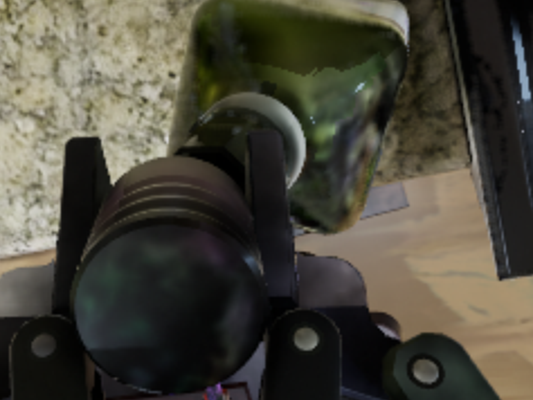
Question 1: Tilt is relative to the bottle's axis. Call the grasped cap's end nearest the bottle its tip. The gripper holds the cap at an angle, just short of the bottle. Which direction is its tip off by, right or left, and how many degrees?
Left, 15 degrees
